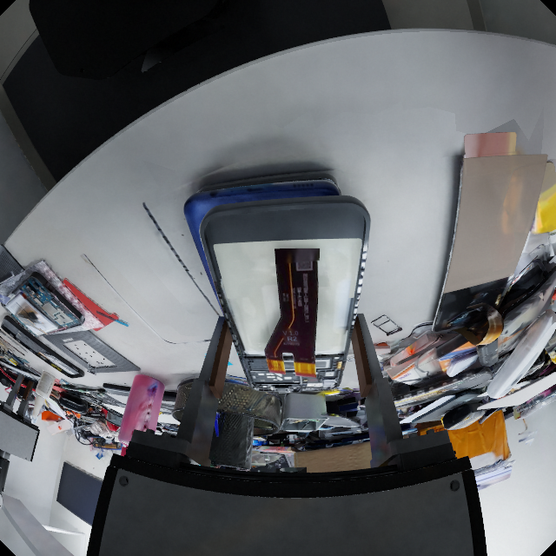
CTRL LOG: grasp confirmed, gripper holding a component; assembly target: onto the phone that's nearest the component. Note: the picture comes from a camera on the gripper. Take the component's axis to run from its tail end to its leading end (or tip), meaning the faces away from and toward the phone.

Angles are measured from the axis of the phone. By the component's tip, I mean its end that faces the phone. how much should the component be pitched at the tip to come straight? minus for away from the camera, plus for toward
+4°

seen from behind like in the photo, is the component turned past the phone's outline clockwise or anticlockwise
clockwise

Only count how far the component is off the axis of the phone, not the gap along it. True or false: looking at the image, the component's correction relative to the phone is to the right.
False

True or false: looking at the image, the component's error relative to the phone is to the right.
True
